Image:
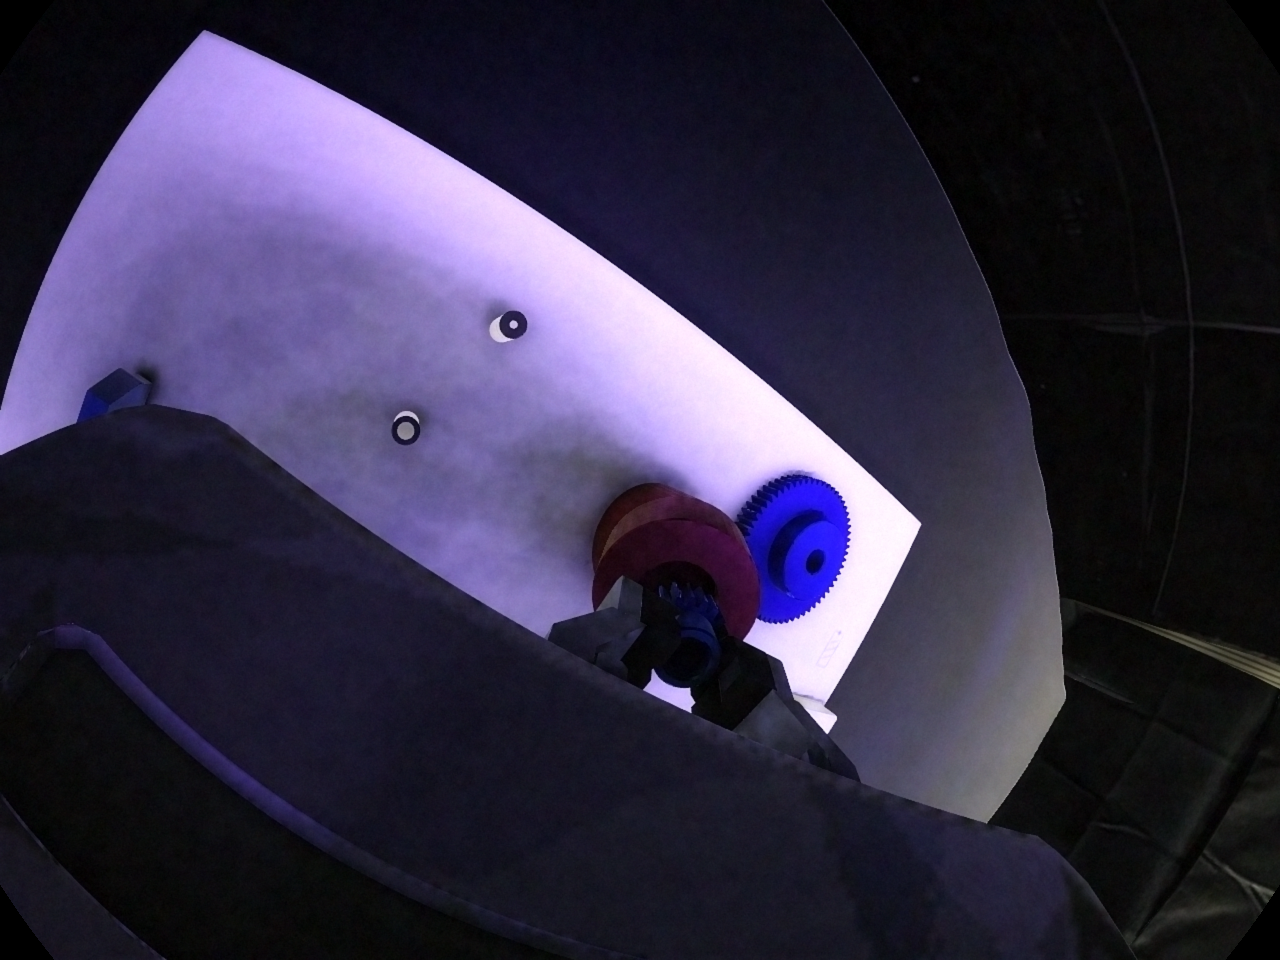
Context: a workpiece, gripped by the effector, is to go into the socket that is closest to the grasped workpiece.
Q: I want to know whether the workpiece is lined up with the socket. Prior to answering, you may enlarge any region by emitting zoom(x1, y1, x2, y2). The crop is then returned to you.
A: zoom(580, 520, 780, 720)
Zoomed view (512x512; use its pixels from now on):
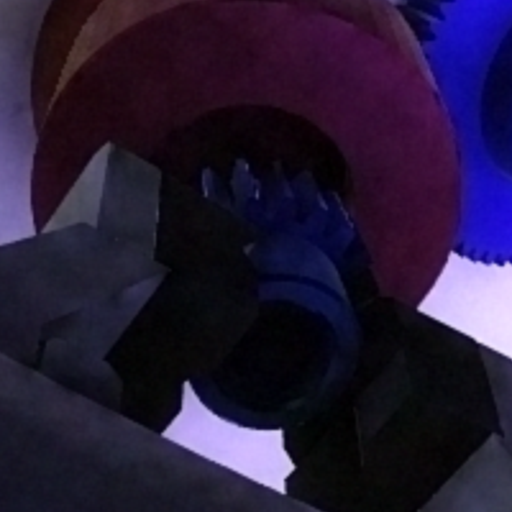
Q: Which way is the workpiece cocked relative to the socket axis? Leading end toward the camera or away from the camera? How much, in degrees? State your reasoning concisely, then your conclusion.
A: If it were straight, the workpiece would be seen about 28° from end-on
It's seen about 25° from end-on
Its tail end leans 28 - 25 = 3° toward the camera, so its leading end points away from the camera
Answer: Away, 3°
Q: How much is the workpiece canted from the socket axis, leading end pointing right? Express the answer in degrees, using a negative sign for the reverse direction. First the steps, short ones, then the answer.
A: Leading end at [249, 262]
20 mm back along its center line: [273, 353]
If it were straight, that would be at [251, 369]
The difference has a component of 22.9 px right
At about 11.56 px/mm, that's 22.9 / 11.56 = 2.0 mm
Its tail end leans asin(2.0 / 20) = 6° that way, so its leading end points left
Answer: -6
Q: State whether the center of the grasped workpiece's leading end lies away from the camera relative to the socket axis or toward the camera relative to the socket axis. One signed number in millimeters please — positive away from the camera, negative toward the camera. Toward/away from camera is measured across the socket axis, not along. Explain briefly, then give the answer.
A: Leading end at [249, 262], socket at [247, 205]
Gap along the axis ≈ 13.1 mm
Pushed straight in, it lands at [248, 206]
Its miss has a component of 1.3 px away from the camera
Scale that way ≈ 8.19 px/mm
Offset = 1.3 / 8.19 = 0.2 mm
Answer: +0.2
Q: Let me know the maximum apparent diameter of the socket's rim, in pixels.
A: 218 px
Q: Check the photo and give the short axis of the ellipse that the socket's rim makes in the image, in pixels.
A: 194 px
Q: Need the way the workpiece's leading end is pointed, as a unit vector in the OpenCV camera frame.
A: [-0.04, -0.14, 0.99]
